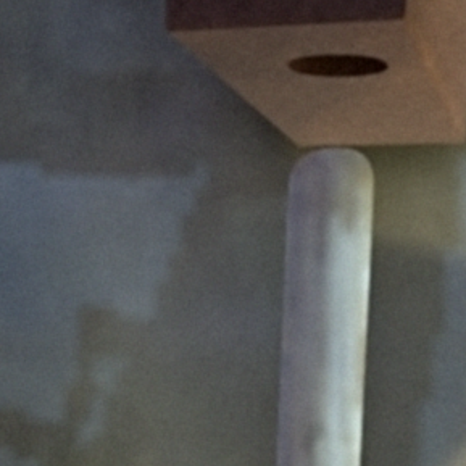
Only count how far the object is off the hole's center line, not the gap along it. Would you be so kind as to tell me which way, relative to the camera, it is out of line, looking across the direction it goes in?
Toward the camera
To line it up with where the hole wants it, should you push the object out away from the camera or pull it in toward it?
Push out
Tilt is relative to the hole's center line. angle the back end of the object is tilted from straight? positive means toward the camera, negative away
+9°
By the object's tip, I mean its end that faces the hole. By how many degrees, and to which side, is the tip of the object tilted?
3° to the left
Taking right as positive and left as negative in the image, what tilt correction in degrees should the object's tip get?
3°
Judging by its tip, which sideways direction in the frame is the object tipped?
Left
